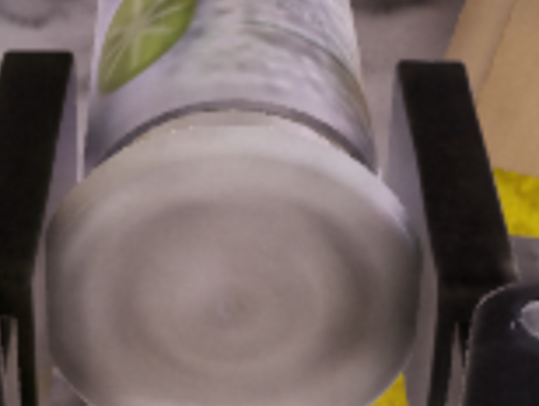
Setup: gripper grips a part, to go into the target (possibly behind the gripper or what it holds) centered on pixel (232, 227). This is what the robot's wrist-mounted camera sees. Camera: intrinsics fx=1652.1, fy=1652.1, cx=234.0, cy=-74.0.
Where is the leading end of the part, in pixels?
(230, 232)
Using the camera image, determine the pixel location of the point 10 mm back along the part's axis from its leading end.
(230, 301)
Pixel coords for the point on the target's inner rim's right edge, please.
(377, 222)
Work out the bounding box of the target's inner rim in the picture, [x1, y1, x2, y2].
[87, 107, 375, 338]
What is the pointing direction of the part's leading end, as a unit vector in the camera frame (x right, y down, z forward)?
[0.00, -0.45, 0.89]
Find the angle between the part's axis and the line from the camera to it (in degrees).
37.1°
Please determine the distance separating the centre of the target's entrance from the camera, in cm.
16.1 cm
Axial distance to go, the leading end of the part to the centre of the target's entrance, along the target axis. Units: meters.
0.0027 m
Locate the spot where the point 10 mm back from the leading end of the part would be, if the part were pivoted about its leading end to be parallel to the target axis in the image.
(232, 304)
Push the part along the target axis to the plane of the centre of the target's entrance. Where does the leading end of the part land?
(229, 214)
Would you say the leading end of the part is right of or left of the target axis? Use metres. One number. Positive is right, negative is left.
-0.0002
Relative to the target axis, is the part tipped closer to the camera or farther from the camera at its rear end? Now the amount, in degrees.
Closer, 1.5°
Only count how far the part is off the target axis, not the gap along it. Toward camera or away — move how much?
1.5 mm away from the camera.
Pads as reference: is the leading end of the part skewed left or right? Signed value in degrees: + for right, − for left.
-0.1
